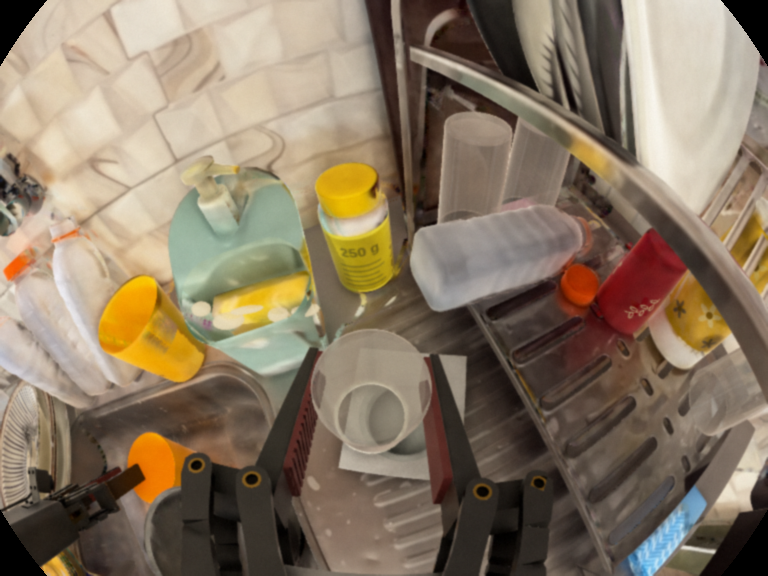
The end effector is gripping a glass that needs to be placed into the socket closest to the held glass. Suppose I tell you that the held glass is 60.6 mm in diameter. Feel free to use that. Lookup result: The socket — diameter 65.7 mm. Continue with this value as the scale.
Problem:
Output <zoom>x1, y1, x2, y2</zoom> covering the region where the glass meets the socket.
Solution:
<zoom>270, 320, 480, 530</zoom>
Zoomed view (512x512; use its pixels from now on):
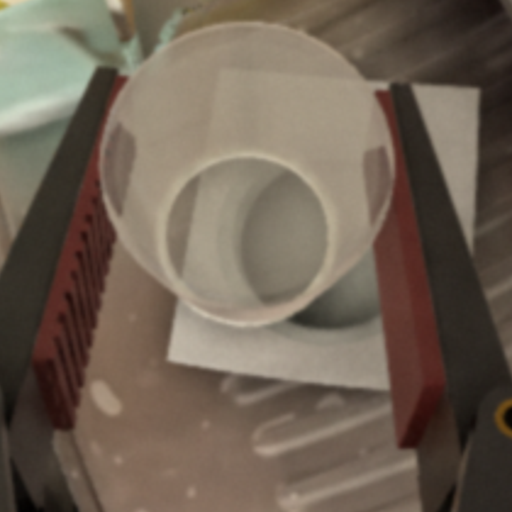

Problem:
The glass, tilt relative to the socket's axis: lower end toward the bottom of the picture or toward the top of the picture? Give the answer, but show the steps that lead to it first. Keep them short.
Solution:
Lower end at (247, 235)
50 mm back along its center line: (247, 216)
If it were straight, that would be at (222, 201)
The difference has a component of 14.4 px toward the bottom of the picture
At about 3.61 px/mm, that's 14.4 / 3.61 = 4.0 mm
Its top leans asin(4.0 / 50) = 5° that way, so its lower end points toward the top of the picture
So: Up

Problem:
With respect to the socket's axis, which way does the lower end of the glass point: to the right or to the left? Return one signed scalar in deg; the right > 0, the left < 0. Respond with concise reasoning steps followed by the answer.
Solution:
Lower end at (247, 235)
50 mm back along its center line: (247, 216)
If it were straight, that would be at (222, 201)
The difference has a component of 24.3 px to the right
At about 3.74 px/mm, that's 24.3 / 3.74 = 6.5 mm
Its top leans asin(6.5 / 50) = 7° that way, so its lower end points to the left
So: -7

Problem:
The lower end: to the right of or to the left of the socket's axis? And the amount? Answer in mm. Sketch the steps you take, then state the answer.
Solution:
Lower end at (247, 235), socket at (329, 234)
Gap along the axis ≈ 9.4 mm
Pushed straight in, it lands at (250, 240)
Its miss has a component of 78.4 px to the left
Scale that way ≈ 2.96 px/mm
Offset = 78.4 / 2.96 = 26.5 mm
So: Left, 26.5 mm
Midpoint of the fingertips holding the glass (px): (251, 121)
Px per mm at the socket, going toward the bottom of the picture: 2.8
